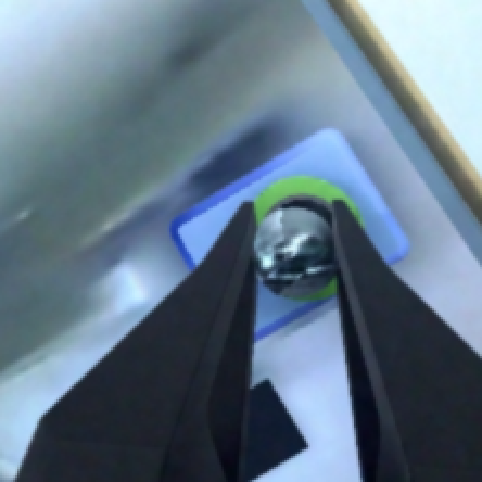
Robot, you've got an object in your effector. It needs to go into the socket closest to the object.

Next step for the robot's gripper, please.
Tilt the object's back end 20 degrees up in the image, pivoting on its leading end. Shift the object 3.0 mm right. Then guide it straight in.
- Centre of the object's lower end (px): x=294, y=242
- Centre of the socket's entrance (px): x=303, y=238
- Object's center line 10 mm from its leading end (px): x=294, y=262
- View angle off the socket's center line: 10 degrees
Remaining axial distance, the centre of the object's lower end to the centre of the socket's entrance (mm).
Can't tell exactly when looking along the axis: probably 3 to 19 mm. A look from the side would help.
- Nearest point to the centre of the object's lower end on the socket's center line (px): x=304, y=244
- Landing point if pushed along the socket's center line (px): x=294, y=236
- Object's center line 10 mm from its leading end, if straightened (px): x=294, y=249
